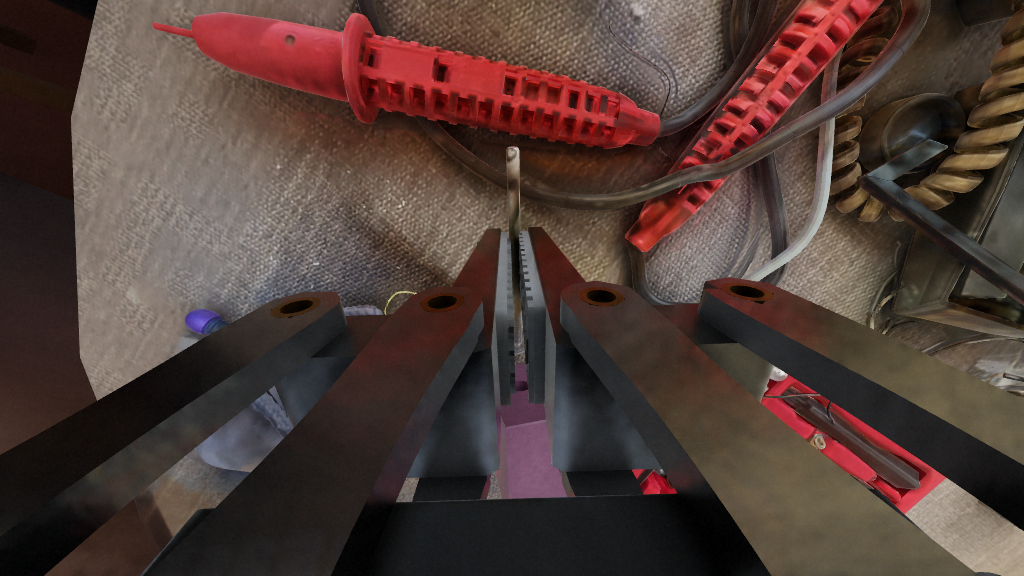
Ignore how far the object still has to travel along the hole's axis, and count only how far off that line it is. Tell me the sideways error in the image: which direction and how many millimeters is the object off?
Left, 0.7 mm
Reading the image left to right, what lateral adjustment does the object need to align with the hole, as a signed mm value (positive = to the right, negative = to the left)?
+0.7 mm
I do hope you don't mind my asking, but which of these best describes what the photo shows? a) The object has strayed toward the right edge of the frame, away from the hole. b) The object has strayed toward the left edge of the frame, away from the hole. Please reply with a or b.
b
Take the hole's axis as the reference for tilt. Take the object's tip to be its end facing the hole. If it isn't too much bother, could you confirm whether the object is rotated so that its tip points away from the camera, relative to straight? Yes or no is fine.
Yes
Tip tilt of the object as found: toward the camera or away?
As found, the tip is tilted 18° away from the camera.
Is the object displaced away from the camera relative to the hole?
No
